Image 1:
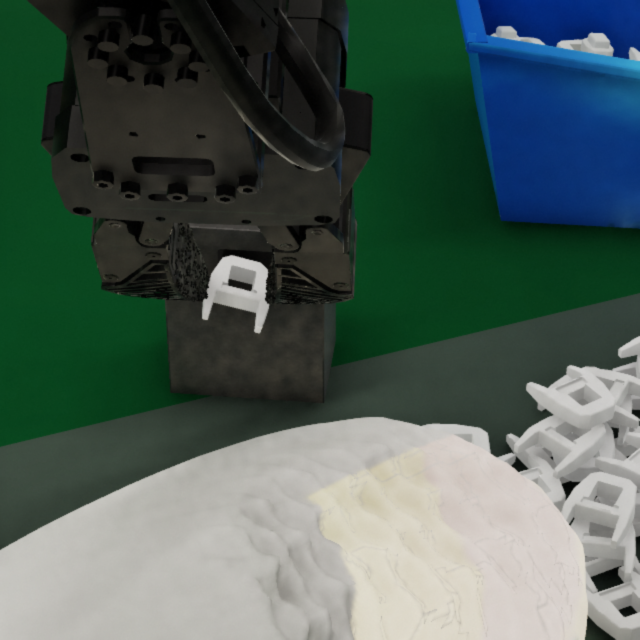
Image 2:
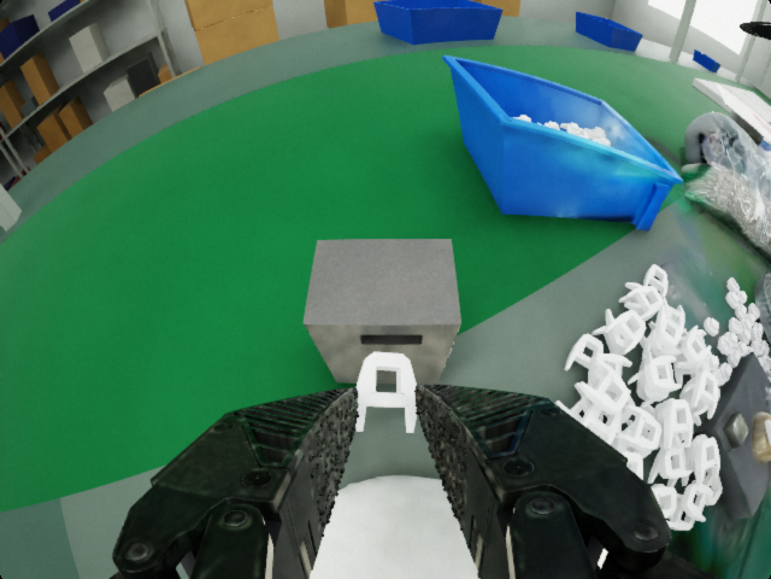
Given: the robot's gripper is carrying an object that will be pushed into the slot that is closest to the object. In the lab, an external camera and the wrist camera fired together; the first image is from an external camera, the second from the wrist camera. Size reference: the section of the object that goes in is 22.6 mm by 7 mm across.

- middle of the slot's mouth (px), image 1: (252, 261)
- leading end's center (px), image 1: (244, 264)
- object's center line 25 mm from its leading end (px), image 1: (234, 310)
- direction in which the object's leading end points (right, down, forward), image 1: [0.11, -0.67, 0.73]
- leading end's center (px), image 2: (386, 354)
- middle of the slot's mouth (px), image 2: (391, 339)
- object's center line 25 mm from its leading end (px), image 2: (386, 419)
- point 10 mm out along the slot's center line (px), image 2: (391, 362)
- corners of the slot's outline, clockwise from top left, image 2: (359, 334), (423, 334), (421, 344), (361, 344)
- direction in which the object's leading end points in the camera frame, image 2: [0.01, -0.90, 0.43]
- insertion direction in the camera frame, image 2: [0.02, -0.84, 0.54]
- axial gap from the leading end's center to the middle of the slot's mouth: 7.8 mm
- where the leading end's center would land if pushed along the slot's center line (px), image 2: (387, 335)
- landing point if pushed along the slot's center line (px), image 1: (247, 252)
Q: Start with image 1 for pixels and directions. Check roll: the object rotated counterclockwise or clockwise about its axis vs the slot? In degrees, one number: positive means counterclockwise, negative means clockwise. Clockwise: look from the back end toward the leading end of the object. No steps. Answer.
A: -15
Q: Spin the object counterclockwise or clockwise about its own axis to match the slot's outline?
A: counterclockwise
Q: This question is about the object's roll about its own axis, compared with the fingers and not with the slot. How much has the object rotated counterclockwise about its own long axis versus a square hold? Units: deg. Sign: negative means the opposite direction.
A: -14
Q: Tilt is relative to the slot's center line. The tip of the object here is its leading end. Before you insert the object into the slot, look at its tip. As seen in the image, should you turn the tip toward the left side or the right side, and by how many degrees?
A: The right side, 2 degrees
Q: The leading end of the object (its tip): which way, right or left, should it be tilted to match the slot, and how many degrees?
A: Right, 2°
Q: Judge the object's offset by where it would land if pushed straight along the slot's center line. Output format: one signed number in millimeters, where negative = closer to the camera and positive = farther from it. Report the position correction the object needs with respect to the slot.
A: 3.4
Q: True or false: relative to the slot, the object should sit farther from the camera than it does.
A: True
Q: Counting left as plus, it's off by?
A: 2.4 mm
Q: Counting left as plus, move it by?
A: -2.4 mm
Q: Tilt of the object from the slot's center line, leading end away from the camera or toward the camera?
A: toward
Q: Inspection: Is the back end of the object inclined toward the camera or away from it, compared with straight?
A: The back end is inclined 7° away from the camera.
